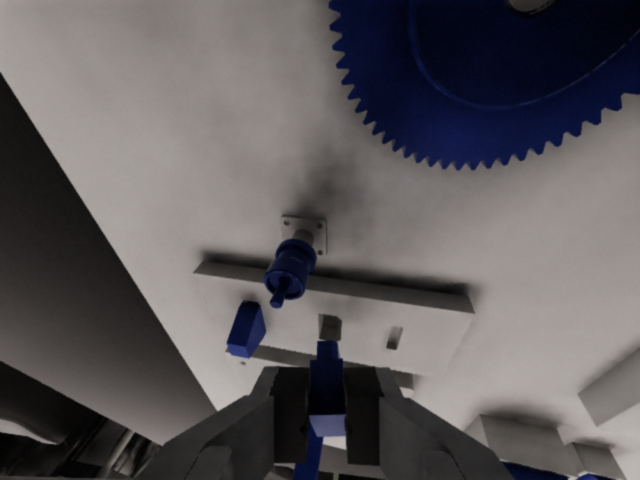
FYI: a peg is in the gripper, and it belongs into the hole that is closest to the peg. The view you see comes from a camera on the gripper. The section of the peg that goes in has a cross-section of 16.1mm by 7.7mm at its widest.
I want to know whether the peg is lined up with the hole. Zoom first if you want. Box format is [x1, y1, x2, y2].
[180, 260, 380, 460]
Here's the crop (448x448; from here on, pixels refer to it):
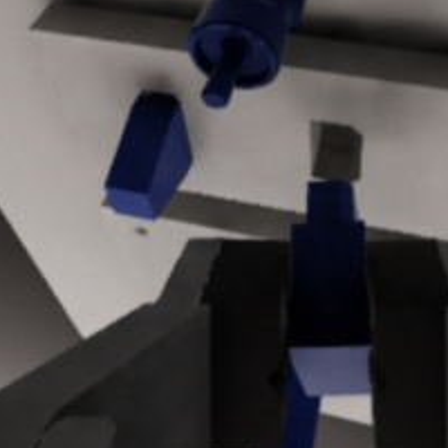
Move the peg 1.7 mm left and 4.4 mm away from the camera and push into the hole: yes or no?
No. Swing the peg's back end 10° left, pivoting on its leading end. Roll it 8° clockwise, as seen from its back end. Then make that move, and push it straight in.
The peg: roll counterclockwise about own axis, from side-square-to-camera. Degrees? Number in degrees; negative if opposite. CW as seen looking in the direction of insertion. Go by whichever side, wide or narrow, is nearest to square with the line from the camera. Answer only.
7
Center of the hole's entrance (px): (335, 154)
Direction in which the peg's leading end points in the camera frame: [0.02, -0.60, 0.80]
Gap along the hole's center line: 13.0 mm
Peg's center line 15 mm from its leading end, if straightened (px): (319, 292)
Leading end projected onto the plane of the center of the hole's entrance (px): (346, 143)
